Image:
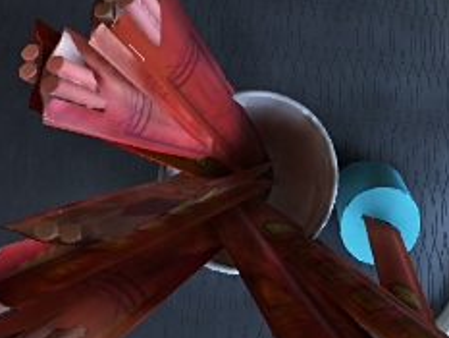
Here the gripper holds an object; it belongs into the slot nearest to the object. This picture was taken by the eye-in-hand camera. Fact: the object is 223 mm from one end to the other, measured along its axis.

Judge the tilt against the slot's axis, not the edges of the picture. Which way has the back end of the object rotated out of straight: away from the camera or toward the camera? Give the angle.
Toward the camera, 4.7°

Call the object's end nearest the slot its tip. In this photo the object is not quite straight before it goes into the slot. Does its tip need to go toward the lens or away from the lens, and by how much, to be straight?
Toward the lens, 4.7°

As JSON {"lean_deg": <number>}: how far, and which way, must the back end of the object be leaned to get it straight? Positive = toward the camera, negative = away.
{"lean_deg": -4.7}

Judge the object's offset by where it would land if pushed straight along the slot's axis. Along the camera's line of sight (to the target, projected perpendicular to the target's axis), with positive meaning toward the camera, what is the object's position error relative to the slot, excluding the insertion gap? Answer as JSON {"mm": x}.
{"mm": 5}

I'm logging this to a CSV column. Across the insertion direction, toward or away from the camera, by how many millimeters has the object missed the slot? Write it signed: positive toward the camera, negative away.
5
